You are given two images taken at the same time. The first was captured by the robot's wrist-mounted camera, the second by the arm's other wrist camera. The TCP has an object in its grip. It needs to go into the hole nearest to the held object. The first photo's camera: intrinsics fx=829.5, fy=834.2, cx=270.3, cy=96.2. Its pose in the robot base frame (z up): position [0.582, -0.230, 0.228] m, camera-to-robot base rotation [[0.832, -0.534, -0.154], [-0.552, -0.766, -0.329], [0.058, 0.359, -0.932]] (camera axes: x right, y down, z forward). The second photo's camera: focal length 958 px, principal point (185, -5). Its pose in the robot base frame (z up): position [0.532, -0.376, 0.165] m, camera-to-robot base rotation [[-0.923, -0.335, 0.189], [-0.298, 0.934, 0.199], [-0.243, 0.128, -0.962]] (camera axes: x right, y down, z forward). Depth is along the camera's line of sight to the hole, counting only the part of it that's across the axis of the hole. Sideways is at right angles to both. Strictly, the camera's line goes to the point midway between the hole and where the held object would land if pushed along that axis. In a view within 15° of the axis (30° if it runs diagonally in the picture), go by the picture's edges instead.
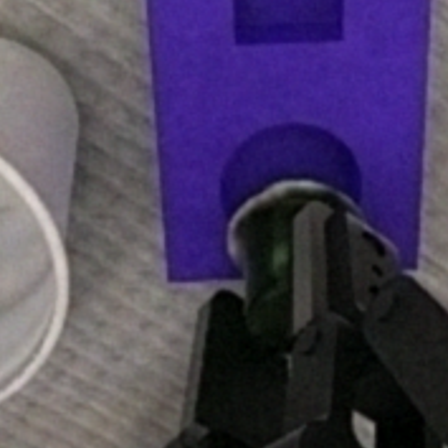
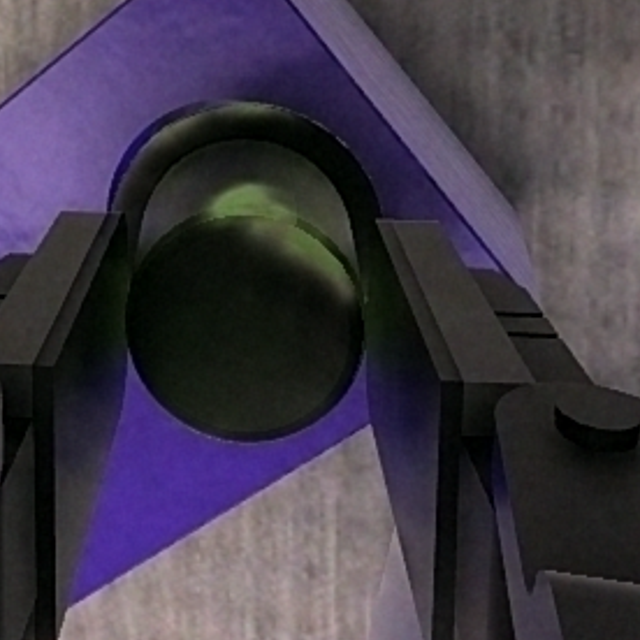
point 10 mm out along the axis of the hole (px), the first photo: (294, 208)
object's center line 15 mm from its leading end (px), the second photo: (245, 280)

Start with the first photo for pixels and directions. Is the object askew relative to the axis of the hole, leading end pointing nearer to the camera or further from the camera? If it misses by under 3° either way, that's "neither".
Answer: nearer

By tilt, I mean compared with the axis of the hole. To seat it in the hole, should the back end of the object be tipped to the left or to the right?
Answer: right
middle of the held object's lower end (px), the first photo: (297, 236)
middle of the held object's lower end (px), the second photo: (245, 236)
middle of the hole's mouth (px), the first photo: (290, 189)

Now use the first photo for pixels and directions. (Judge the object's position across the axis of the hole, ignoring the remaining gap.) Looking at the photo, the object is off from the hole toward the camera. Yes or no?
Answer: No

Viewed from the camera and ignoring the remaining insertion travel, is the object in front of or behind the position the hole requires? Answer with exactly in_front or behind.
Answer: behind
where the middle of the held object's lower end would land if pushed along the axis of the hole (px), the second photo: (262, 201)
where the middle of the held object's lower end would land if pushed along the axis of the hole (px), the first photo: (292, 210)
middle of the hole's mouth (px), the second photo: (231, 227)
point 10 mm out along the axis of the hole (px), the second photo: (216, 255)
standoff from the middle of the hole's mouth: 13.1 mm
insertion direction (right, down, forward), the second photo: [0.24, -0.13, 0.96]
